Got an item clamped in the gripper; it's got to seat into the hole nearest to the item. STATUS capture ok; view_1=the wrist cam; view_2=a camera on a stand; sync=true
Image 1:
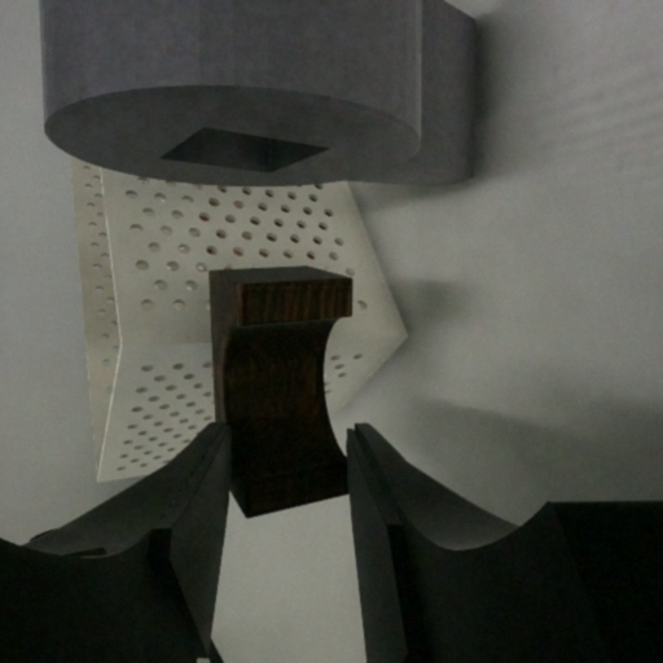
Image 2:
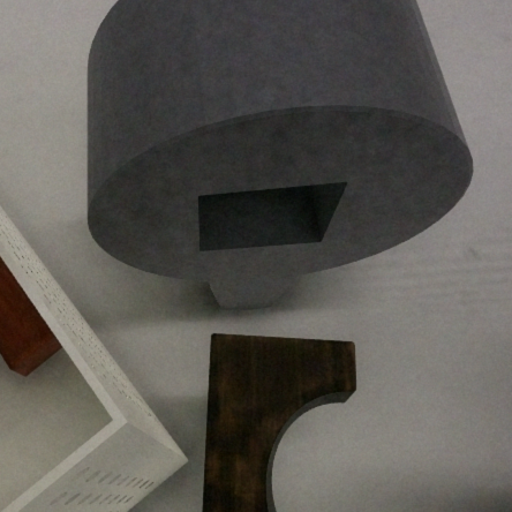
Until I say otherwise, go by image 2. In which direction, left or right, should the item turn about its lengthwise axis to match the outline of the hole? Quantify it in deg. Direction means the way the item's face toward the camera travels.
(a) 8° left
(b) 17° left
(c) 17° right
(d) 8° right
d
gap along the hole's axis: 29 mm
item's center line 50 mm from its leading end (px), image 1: (280, 452)
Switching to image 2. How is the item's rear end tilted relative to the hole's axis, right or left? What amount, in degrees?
left, 9°
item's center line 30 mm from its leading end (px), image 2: (280, 485)
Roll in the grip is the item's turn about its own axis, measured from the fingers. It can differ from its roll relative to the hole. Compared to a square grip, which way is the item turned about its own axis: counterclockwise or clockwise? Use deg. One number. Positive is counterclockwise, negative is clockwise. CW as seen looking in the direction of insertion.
-22
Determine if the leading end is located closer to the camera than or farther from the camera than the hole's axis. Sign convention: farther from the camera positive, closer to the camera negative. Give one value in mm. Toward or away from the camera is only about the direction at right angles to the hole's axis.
9
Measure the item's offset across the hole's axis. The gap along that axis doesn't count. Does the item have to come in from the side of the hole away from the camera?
Yes
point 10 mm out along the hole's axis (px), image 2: (270, 258)
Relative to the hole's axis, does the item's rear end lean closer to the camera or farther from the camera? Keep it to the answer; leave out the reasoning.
farther
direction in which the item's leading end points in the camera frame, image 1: [0.01, -0.97, -0.23]
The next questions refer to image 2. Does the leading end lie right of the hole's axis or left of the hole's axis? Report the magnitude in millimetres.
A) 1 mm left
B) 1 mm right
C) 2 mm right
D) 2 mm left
A
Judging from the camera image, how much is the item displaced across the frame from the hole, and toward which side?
1 mm toward the left
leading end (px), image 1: (277, 273)
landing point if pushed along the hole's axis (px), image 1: (276, 157)
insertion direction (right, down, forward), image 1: [-0.01, -1.00, -0.07]
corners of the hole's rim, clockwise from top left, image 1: (158, 158), (203, 127), (331, 148), (270, 172)
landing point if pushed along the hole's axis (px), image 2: (264, 235)
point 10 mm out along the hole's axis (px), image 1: (242, 194)
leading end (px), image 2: (281, 348)
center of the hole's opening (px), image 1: (242, 153)
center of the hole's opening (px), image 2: (264, 220)
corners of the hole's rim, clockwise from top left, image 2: (198, 195), (348, 181), (321, 242), (199, 251)
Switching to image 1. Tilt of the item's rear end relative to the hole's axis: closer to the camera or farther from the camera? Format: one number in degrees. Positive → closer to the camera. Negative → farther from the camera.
-9
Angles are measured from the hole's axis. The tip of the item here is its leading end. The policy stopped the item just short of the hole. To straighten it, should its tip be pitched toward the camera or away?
Its tip should be pitched away from the camera.
